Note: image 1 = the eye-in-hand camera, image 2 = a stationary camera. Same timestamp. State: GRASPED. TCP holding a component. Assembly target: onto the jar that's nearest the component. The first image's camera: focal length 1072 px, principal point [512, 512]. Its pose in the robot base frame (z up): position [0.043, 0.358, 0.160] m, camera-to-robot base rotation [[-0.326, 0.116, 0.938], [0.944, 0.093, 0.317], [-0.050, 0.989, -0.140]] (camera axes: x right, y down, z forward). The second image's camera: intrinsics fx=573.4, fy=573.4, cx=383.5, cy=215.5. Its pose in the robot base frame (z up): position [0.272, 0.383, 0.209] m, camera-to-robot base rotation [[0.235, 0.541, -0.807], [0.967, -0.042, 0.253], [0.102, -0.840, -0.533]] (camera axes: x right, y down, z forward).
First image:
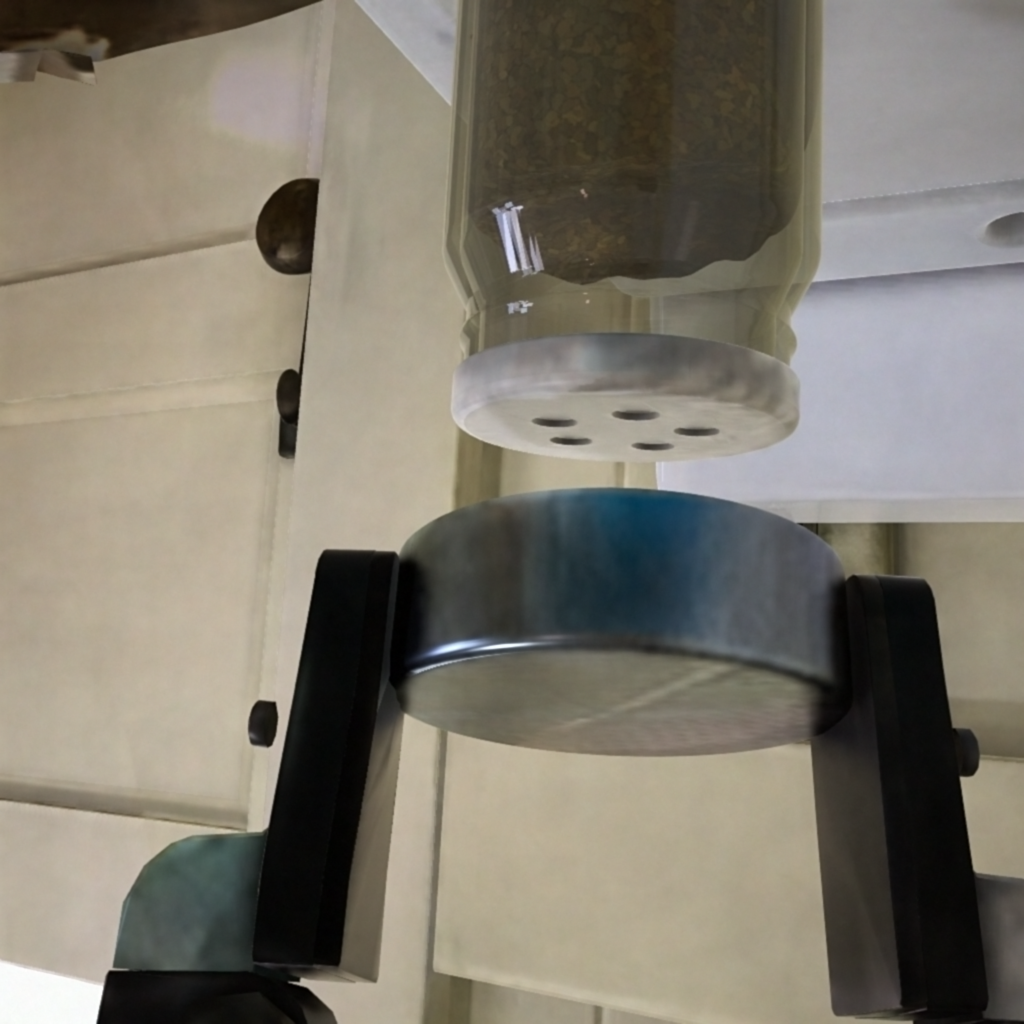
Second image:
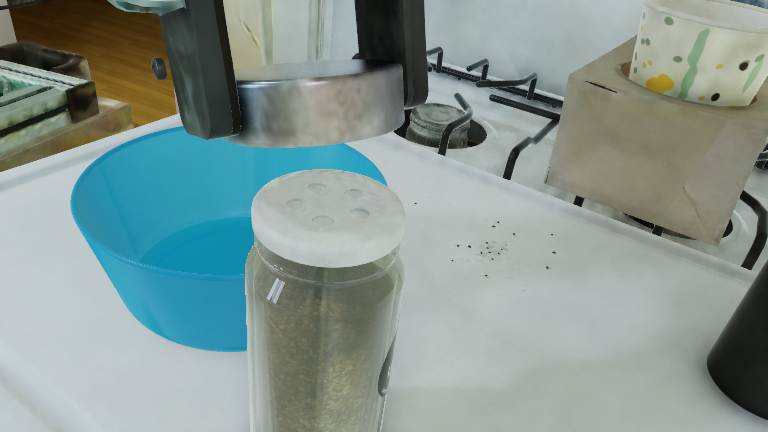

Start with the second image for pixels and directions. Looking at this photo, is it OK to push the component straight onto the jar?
No. Tilt the component's rear end 8° right and 13° towards the camera, pivoting on its leading end. Move the component 5.0 mm right and 7.2 mm towards the camera. Then push it straight on.
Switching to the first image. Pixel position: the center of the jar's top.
[621, 431]
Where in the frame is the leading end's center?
[616, 576]
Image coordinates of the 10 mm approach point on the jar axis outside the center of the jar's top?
[618, 519]
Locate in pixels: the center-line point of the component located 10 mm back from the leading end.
[613, 672]
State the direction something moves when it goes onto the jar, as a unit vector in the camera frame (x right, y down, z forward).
[0.05, -0.99, 0.14]
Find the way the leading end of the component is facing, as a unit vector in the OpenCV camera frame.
[0.06, -0.92, 0.40]
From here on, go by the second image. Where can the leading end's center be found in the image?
[313, 127]
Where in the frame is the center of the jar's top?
[330, 203]
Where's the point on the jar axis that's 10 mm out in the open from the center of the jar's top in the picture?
[332, 168]
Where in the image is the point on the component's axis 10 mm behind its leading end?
[309, 85]
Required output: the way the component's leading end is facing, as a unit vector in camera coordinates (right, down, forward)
[0.05, 0.94, 0.34]
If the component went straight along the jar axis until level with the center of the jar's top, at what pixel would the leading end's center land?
[311, 187]
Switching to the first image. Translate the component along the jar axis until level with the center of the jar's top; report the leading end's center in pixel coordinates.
[622, 413]
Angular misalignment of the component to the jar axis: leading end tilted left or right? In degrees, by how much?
Left, 1°
